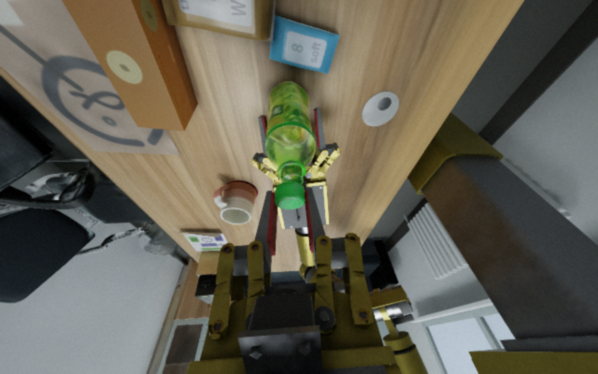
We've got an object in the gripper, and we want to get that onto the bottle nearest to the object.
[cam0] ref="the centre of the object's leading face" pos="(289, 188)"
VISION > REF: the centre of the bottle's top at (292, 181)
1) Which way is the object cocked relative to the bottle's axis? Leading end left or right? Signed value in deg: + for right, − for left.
-0.4

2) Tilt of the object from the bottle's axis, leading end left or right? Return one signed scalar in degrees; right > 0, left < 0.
-0.4

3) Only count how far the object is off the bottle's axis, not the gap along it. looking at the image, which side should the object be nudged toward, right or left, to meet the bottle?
right

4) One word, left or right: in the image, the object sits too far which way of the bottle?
left

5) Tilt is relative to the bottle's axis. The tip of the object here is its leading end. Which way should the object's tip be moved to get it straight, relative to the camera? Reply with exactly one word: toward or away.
away

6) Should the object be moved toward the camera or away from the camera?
away from the camera

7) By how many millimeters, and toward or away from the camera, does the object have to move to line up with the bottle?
3 mm away from the camera.
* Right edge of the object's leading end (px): (303, 188)
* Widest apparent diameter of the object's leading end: 28 px
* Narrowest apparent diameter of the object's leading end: 14 px
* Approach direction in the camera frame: [-0.06, -0.75, 0.66]
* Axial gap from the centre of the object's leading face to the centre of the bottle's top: 13 mm
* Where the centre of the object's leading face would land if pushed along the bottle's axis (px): (289, 179)
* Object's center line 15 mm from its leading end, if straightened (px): (290, 200)
